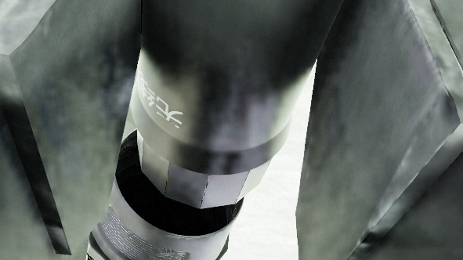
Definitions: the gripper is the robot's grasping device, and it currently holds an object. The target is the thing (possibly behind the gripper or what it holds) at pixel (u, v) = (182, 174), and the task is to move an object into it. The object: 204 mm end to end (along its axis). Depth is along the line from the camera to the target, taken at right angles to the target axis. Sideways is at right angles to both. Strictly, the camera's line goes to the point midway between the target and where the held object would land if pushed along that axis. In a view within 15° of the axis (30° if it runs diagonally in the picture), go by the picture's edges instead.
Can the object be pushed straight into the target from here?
No. Swing the object's rear end 10 deg right and 11 deg away from the camera, pivoting on its leading end. Shift the object 1.6 mm left and 4.1 mm towards the camera. Then guide it straight in.
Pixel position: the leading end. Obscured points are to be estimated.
(203, 149)
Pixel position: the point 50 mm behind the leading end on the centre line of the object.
(233, 14)
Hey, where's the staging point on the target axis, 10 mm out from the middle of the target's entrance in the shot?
(193, 155)
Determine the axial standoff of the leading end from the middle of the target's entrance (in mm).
9.9 mm
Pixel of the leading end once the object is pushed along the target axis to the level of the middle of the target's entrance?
(192, 168)
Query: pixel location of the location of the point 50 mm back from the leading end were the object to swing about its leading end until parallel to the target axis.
(284, 10)
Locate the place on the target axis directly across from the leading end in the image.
(193, 155)
